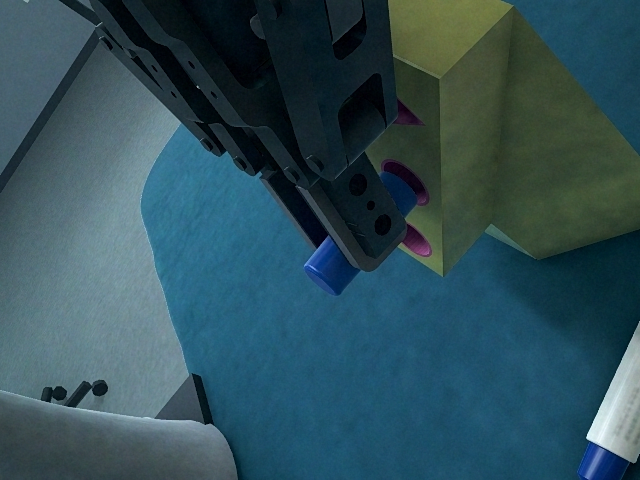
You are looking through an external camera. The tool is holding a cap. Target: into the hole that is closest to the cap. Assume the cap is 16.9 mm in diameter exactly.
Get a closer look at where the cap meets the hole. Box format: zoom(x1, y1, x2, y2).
zoom(270, 140, 470, 340)
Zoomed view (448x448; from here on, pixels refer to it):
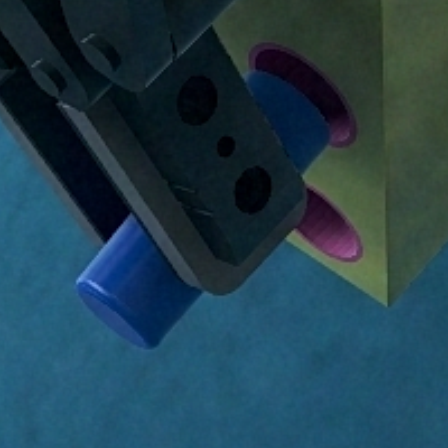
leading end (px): (286, 108)
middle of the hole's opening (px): (301, 96)
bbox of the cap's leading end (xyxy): [242, 69, 332, 146]
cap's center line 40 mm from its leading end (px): (124, 305)
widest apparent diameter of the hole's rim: 122 px
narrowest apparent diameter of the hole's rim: 53 px
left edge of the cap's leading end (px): (244, 72)
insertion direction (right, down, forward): [0.67, -0.68, 0.29]
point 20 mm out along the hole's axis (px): (217, 183)
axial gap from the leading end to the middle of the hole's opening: 3.3 mm
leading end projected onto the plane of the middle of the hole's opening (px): (300, 94)
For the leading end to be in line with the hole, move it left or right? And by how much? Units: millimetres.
right, 0.4 mm
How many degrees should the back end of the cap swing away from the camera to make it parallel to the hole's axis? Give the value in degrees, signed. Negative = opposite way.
-3
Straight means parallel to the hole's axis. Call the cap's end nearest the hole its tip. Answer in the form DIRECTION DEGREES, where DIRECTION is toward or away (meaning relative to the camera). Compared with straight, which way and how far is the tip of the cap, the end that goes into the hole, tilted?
toward 3
